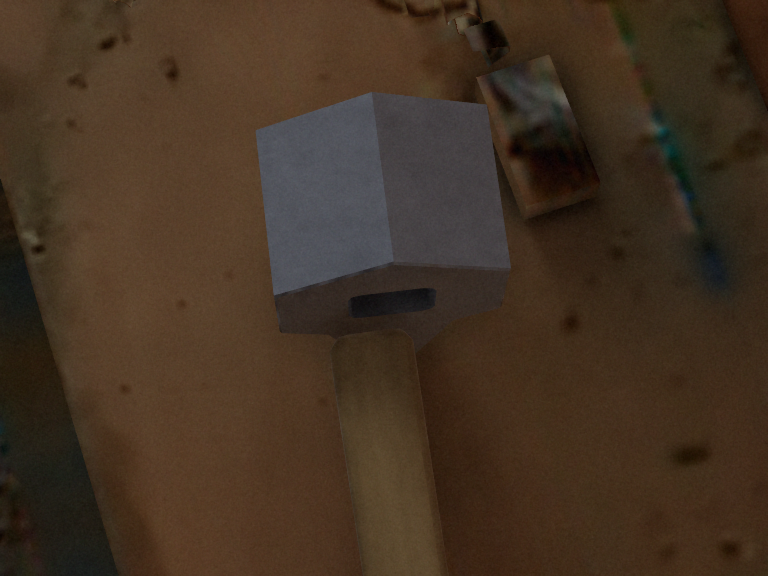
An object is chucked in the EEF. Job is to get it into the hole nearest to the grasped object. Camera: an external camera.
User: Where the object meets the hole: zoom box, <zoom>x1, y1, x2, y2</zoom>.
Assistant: <zoom>260, 206, 630, 576</zoom>
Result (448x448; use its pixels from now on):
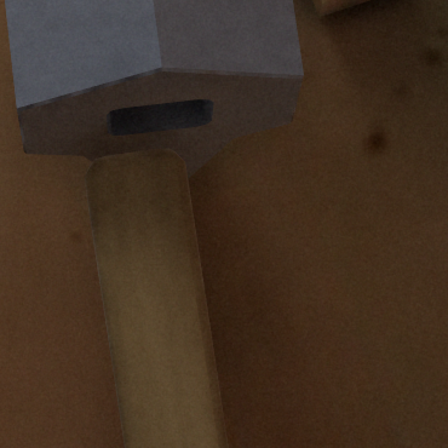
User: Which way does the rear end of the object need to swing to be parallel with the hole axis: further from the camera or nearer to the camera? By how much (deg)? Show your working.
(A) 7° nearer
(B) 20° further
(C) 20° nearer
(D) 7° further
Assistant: Leading end at (133, 166)
50 mm back along its center line: (171, 415)
If it were straight, that would be at (165, 423)
The difference has a component of 4.5 px nearer to the camera
At about 0.78 px/mm, that's 4.5 / 0.78 = 5.8 mm
Its rear end leans asin(5.8 / 50) = 7° that way, so its leading end points further from the camera
So: D
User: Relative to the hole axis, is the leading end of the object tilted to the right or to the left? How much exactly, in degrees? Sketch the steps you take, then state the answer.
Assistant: Leading end at (133, 166)
50 mm back along its center line: (171, 415)
If it were straight, that would be at (165, 423)
The difference has a component of 7.1 px to the right
At about 5.38 px/mm, that's 7.1 / 5.38 = 1.3 mm
Its rear end leans asin(1.3 / 50) = 1° that way, so its leading end points to the left
So: Left, 1°
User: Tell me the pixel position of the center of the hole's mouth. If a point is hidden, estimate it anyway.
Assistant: (159, 117)
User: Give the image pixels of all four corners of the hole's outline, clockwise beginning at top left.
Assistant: (106, 109), (214, 97), (211, 125), (107, 137)
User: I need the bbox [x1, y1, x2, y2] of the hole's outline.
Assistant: [106, 97, 214, 137]
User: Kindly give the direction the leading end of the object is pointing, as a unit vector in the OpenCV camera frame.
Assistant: [-0.14, -0.91, 0.39]
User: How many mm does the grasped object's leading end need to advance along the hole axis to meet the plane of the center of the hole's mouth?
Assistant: 8.9 mm
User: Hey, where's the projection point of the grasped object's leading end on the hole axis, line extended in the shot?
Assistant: (165, 161)
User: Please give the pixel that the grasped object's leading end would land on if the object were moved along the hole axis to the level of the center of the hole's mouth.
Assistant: (127, 122)
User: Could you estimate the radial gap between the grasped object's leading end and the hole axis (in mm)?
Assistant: 6.3 mm
